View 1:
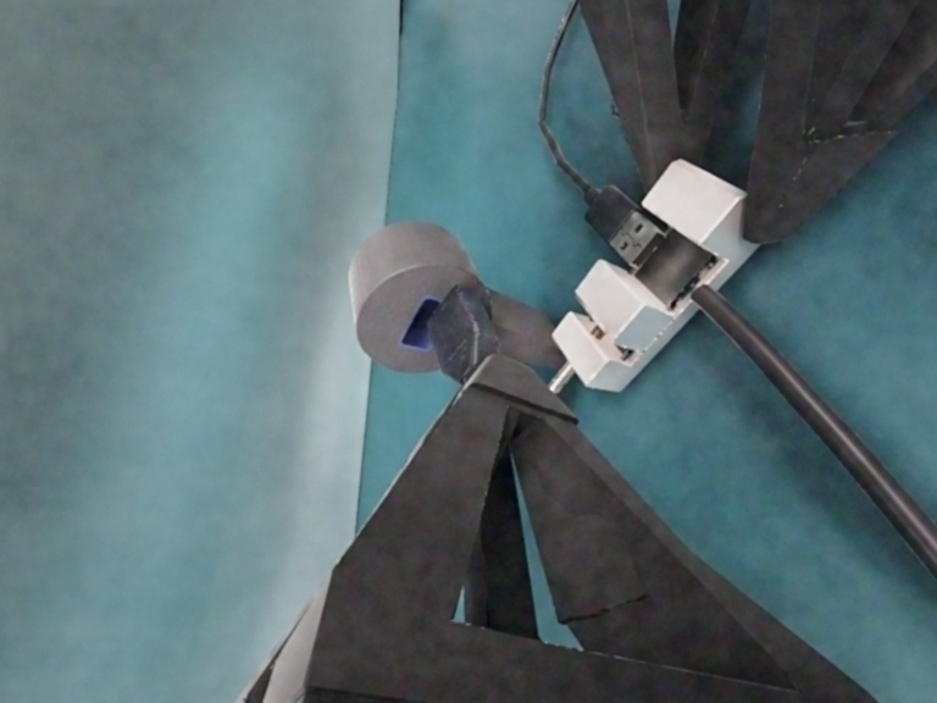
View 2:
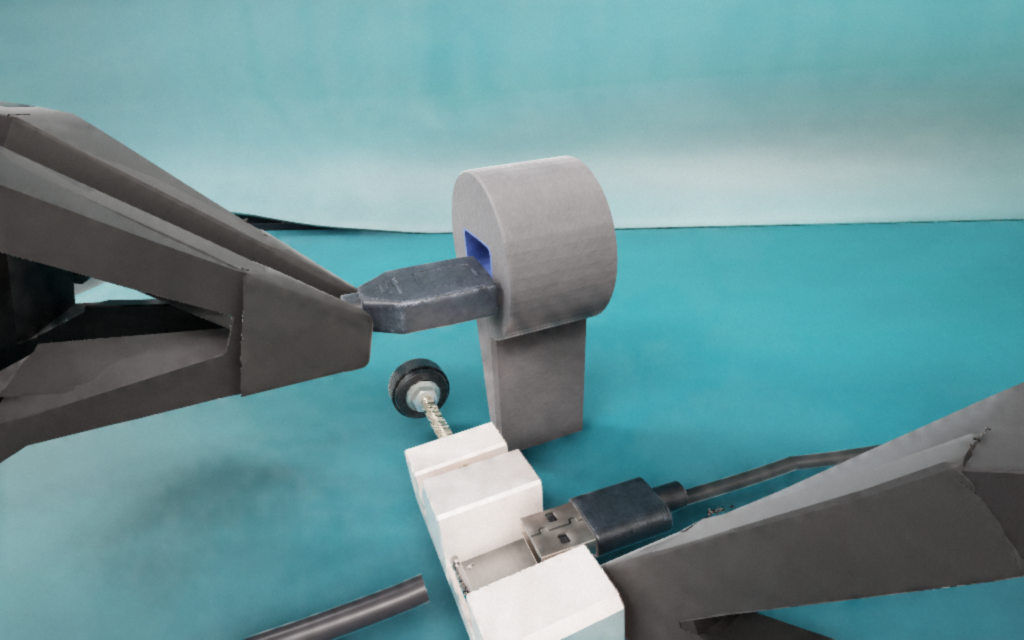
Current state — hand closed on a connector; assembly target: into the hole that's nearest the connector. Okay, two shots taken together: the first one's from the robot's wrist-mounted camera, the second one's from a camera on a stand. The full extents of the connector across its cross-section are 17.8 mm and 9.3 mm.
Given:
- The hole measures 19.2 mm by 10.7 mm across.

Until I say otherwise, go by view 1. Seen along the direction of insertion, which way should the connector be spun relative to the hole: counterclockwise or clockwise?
It should be spun counterclockwise.

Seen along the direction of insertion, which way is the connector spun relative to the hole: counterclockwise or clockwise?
It's spun clockwise.

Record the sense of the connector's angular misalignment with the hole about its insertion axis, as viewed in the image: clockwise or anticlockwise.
clockwise

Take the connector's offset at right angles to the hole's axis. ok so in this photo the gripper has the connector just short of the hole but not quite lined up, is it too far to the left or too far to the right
too far to the right

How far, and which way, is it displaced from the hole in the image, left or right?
9 mm right

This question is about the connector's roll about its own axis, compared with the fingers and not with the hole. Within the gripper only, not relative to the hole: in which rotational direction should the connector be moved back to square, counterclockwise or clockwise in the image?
Counterclockwise

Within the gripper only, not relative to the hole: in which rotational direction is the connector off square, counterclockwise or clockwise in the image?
Clockwise

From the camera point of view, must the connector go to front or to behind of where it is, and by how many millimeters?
To behind, 4 mm
